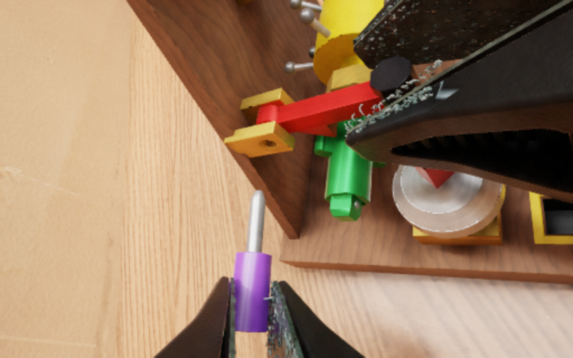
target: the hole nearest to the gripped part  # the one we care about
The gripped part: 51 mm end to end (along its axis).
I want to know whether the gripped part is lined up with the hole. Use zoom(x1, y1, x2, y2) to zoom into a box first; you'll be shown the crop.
zoom(160, 90, 350, 280)
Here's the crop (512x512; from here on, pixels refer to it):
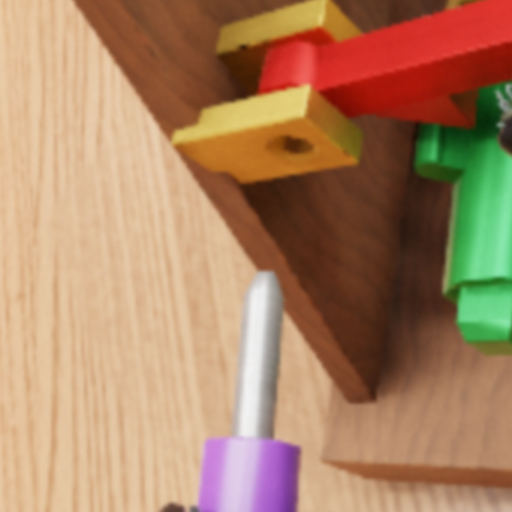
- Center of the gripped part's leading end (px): (266, 273)
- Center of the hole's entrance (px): (292, 148)
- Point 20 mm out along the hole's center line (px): (271, 263)
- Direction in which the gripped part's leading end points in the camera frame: [0.05, -0.93, 0.36]
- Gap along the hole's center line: 24 mm
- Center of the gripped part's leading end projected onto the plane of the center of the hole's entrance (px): (292, 132)

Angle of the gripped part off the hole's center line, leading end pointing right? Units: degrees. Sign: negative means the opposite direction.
-6

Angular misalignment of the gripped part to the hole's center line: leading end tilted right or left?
Left

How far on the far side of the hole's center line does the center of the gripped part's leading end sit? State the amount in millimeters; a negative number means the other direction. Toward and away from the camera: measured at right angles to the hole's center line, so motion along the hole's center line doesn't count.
-6

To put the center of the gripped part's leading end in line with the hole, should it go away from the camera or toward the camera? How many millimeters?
Away, 6 mm

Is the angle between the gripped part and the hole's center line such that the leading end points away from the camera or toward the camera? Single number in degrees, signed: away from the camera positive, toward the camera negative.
0
